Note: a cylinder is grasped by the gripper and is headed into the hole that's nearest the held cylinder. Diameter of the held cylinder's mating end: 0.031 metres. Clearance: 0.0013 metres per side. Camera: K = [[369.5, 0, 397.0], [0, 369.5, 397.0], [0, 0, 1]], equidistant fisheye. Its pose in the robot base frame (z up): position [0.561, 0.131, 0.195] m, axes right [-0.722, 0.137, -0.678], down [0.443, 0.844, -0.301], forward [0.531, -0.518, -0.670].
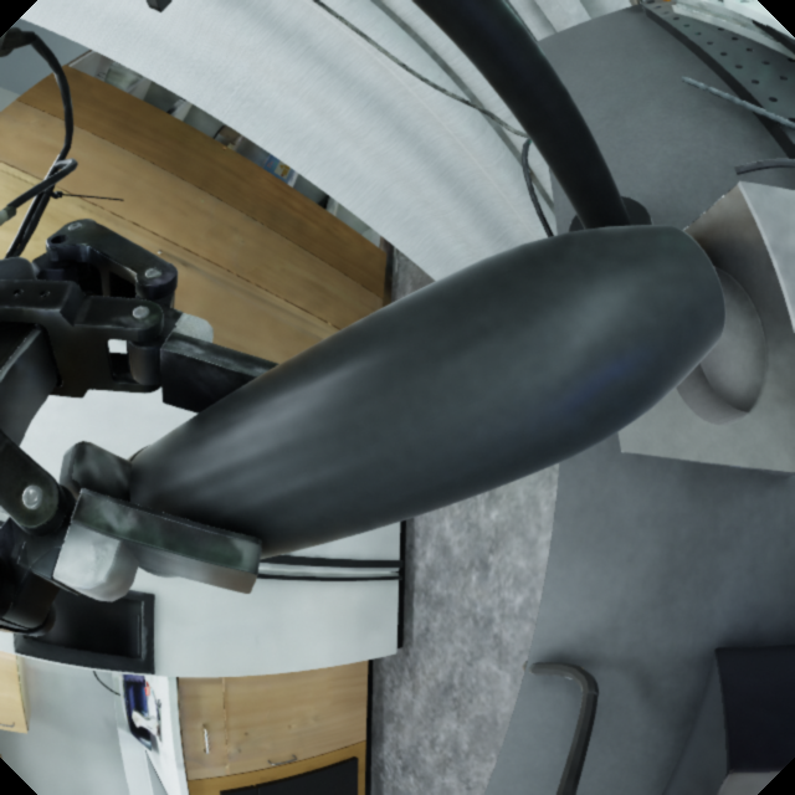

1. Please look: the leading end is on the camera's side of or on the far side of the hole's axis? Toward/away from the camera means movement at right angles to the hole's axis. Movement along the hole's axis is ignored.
Camera's side
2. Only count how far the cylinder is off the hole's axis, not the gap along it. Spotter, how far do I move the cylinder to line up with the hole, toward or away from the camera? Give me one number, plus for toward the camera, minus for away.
-3.1 mm
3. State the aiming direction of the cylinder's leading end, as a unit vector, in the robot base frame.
[-0.96, -0.07, -0.29]
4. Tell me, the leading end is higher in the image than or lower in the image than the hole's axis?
Higher
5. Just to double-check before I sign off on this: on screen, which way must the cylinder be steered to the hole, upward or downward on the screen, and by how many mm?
Downward, 12.6 mm
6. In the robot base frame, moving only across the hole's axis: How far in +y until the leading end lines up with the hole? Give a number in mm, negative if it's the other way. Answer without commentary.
8.6
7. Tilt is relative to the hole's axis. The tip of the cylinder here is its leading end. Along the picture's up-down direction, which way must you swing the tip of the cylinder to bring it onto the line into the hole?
Downward
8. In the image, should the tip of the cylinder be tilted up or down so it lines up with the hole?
down
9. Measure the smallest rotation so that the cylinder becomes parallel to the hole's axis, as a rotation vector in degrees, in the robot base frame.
[2, -16, -3]
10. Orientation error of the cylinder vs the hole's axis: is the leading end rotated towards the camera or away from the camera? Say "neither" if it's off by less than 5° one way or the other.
Towards
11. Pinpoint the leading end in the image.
[688, 284]
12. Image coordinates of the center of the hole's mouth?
[707, 345]
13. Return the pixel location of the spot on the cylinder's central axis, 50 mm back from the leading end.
[464, 386]
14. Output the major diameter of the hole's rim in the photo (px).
163 px
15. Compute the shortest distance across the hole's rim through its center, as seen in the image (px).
102 px
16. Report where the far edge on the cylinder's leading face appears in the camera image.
[662, 291]
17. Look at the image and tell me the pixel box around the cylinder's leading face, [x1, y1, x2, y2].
[653, 223, 730, 344]
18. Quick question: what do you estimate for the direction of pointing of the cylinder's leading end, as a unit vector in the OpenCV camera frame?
[0.88, -0.39, -0.28]
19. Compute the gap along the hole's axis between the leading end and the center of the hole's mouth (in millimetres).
4.7 mm
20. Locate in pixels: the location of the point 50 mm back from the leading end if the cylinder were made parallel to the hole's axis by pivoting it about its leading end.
[444, 326]
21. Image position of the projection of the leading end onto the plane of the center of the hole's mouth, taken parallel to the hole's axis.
[704, 282]
